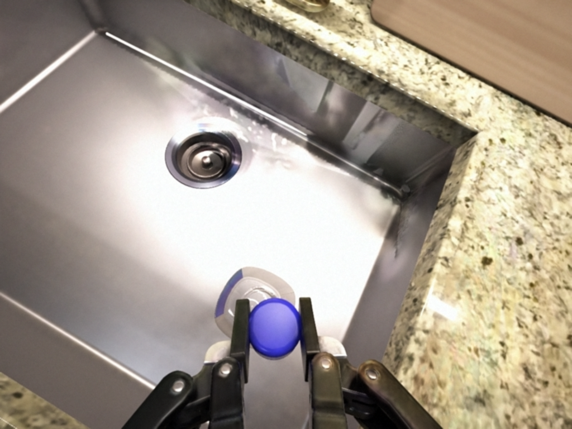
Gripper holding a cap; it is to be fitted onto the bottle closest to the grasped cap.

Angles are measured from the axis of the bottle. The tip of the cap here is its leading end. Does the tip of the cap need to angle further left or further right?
Further left
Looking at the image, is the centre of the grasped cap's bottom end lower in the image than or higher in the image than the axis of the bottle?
Lower
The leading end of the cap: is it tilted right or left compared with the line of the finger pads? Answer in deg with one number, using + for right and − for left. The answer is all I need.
0
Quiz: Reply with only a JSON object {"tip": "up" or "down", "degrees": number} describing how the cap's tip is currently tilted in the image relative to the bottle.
{"tip": "down", "degrees": 15}
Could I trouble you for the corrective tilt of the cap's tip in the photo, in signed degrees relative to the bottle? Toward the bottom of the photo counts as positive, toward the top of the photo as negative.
-15°
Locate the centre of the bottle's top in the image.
[260, 306]
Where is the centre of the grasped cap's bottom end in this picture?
[274, 332]
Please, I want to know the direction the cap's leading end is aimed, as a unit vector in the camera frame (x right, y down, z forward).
[-0.04, 0.55, 0.84]
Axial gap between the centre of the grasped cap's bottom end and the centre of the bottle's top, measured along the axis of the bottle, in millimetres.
Can't tell exactly from nearly end-on: about 5 to 26 mm. A look from the side would help.
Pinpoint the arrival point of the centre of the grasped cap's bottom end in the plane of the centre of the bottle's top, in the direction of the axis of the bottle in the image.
[271, 328]
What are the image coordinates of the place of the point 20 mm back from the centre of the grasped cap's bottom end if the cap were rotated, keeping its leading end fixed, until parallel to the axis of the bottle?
[277, 335]
